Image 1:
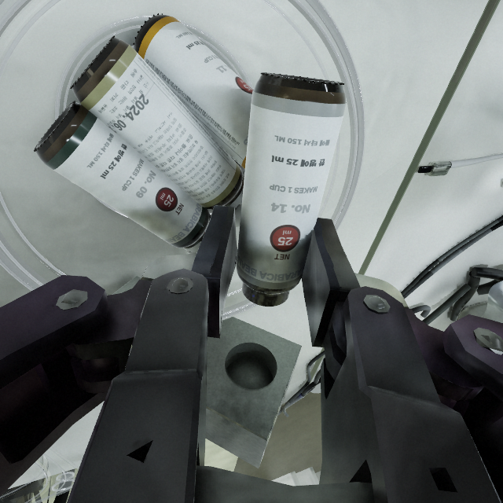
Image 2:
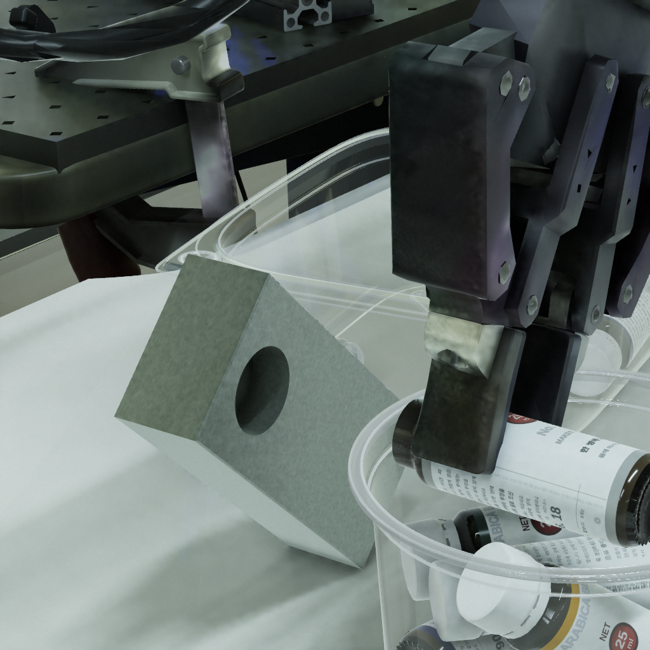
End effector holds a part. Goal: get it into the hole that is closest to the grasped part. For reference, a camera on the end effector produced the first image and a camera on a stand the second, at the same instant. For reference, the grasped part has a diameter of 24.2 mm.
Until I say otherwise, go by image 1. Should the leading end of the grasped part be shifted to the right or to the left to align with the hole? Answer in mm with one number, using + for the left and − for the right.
+0.5
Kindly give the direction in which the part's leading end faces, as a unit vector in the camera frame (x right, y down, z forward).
[-0.10, 0.83, 0.55]
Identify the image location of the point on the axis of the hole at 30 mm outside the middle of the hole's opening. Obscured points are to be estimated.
[258, 321]
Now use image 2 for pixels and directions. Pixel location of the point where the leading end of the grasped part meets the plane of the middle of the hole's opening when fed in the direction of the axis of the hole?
[261, 390]
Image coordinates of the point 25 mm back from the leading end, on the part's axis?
[493, 457]
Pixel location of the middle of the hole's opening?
[262, 390]
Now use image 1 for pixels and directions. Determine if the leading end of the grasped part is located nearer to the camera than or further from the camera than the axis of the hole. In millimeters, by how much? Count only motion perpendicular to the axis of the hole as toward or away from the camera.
0.0 mm
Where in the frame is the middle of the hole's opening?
[251, 364]
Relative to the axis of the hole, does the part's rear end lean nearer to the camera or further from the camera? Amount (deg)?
1 degree further
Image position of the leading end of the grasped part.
[265, 289]
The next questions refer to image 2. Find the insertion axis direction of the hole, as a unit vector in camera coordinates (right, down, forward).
[-0.82, -0.21, 0.53]
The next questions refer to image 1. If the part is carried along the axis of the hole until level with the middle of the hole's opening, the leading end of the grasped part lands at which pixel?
[252, 364]
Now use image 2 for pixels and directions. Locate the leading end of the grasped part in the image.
[411, 432]
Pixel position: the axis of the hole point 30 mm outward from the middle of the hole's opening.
[353, 416]
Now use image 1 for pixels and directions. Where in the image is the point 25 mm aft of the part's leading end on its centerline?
[275, 233]
